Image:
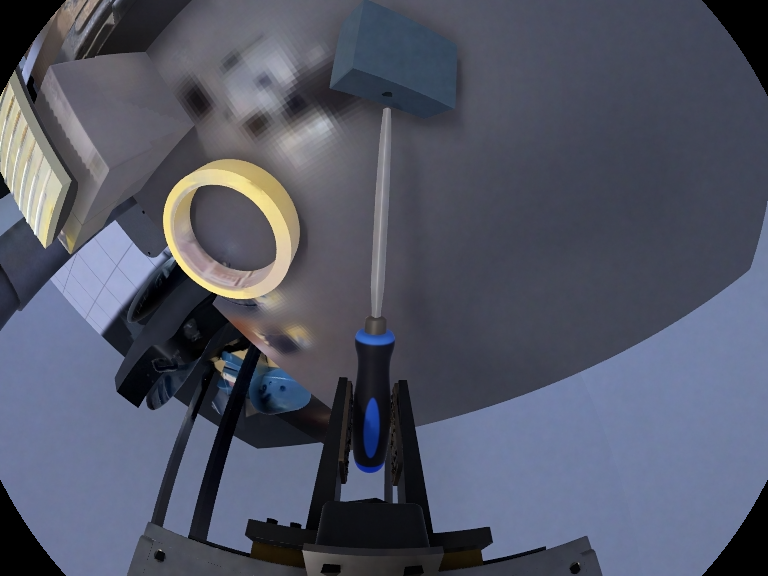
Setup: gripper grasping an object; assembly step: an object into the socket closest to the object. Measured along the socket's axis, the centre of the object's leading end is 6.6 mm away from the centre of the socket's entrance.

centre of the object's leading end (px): (386, 109)
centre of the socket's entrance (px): (388, 94)
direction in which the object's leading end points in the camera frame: [0.05, -0.98, -0.19]
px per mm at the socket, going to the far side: 1.0
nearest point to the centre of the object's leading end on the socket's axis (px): (387, 107)
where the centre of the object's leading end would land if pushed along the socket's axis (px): (388, 96)

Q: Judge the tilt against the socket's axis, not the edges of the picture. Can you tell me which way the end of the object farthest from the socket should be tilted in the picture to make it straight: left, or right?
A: Left

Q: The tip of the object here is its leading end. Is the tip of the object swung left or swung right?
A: It's swung left.

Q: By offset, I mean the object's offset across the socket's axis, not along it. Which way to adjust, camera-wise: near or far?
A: Near.
